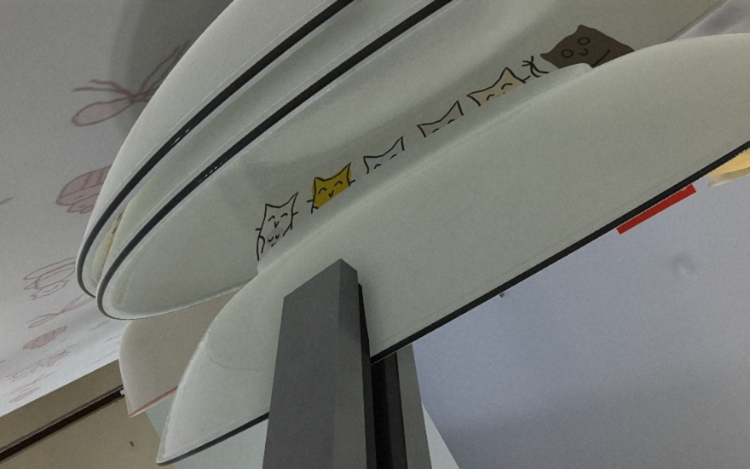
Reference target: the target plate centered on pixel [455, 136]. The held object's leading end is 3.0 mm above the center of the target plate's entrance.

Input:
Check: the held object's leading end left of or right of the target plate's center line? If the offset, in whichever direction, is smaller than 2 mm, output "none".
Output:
Left

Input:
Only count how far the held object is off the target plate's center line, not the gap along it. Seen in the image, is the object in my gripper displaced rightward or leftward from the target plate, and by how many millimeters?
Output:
Leftward, 14.9 mm

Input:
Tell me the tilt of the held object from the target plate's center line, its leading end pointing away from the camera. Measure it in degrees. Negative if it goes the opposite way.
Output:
0

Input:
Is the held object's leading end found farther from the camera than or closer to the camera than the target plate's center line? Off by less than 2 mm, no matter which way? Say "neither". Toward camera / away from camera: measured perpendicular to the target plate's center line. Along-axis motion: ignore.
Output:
Farther

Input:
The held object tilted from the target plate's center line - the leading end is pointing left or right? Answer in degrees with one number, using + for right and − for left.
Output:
-1
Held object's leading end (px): (417, 179)
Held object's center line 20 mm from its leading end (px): (452, 237)
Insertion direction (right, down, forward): [-0.49, -0.87, 0.07]
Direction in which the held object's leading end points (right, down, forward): [-0.50, -0.86, 0.09]
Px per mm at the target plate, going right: 3.9
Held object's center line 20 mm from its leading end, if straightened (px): (451, 238)
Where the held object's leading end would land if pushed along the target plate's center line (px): (412, 170)
